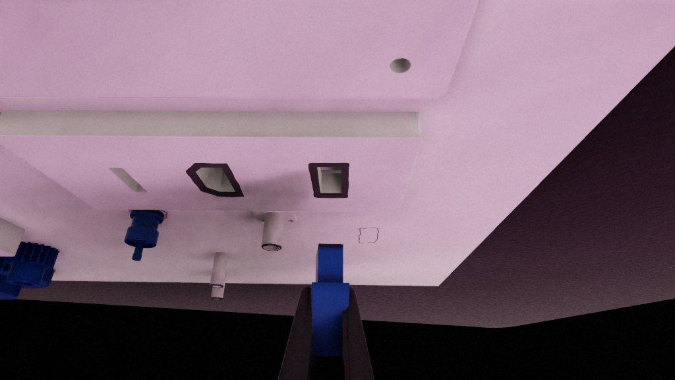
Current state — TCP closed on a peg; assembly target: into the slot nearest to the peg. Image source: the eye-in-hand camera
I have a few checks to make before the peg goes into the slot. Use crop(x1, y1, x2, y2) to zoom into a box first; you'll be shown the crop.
crop(190, 80, 490, 380)
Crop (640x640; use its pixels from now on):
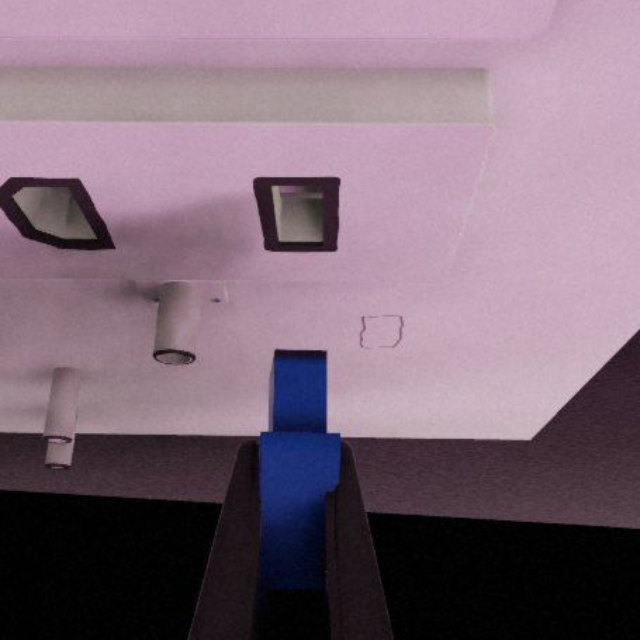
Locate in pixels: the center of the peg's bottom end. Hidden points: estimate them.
[295, 365]
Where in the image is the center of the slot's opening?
[299, 218]
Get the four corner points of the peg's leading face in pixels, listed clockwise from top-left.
[274, 349], [327, 350], [313, 379], [269, 378]
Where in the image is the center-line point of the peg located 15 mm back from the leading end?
[294, 485]
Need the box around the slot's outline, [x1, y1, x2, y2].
[270, 185, 324, 246]
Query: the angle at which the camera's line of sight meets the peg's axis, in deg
78.1
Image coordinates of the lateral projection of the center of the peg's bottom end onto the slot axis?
[294, 378]
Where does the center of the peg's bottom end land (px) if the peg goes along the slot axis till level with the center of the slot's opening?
[300, 199]
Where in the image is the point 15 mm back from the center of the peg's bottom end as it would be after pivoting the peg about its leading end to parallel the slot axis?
[292, 484]
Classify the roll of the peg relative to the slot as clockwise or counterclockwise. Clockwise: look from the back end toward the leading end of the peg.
clockwise
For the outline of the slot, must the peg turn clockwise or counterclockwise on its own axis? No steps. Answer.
counterclockwise
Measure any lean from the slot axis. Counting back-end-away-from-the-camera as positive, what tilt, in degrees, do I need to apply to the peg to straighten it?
-5.4 degrees
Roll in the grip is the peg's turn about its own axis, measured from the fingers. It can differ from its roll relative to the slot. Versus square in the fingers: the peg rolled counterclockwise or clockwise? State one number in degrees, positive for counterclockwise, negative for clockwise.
-5.3
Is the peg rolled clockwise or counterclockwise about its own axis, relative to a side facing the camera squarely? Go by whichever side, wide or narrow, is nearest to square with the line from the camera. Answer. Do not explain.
clockwise
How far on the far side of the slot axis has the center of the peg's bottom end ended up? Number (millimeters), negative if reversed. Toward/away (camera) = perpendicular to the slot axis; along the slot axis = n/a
-5.9
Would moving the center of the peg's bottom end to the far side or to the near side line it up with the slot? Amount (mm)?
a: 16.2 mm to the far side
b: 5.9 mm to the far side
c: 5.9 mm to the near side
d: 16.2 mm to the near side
b
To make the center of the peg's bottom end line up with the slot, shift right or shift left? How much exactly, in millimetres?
0.2 mm left
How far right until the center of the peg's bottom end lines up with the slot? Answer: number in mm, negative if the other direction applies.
-0.2
